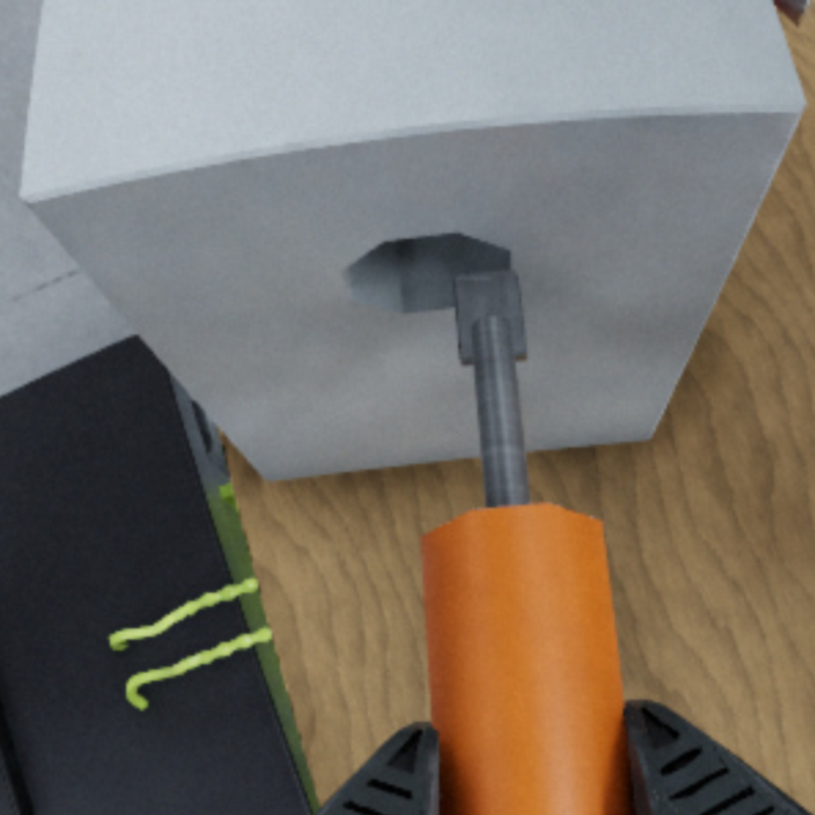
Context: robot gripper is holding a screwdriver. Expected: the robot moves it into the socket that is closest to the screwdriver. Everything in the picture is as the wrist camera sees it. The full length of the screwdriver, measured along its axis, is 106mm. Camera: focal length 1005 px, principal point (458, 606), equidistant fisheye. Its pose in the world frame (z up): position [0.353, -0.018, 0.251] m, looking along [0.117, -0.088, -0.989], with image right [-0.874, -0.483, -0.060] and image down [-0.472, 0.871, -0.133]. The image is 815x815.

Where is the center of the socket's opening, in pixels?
(428, 276)

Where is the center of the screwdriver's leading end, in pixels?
(485, 273)

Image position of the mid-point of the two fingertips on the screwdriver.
(529, 731)

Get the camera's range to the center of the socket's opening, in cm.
12.9 cm

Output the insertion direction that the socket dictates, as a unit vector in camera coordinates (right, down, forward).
[-0.10, -0.99, 0.14]

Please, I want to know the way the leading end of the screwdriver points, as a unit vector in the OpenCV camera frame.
[-0.07, -0.94, 0.32]

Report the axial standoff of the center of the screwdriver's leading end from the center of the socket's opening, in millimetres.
1.7 mm

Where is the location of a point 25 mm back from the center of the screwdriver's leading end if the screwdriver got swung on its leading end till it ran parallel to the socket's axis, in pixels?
(508, 465)

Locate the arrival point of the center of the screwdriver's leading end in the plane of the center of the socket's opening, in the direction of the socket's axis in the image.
(483, 261)

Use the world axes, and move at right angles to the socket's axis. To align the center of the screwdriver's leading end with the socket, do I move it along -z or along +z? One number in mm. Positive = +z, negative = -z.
-2.2

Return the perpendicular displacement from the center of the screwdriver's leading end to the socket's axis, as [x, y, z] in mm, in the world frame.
[5.8, 4.0, -2.2]

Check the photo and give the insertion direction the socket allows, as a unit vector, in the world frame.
[0.57, -0.82, 0.00]

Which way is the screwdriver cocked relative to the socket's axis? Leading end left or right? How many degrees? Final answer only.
Right, 1 degree

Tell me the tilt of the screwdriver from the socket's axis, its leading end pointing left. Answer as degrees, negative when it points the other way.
-1

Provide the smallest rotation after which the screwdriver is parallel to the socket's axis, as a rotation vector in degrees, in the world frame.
[-9, -6, 1]

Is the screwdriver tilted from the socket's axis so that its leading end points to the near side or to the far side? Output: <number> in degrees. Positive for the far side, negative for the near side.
11

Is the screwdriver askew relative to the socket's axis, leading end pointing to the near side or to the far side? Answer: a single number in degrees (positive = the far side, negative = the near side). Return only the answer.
11
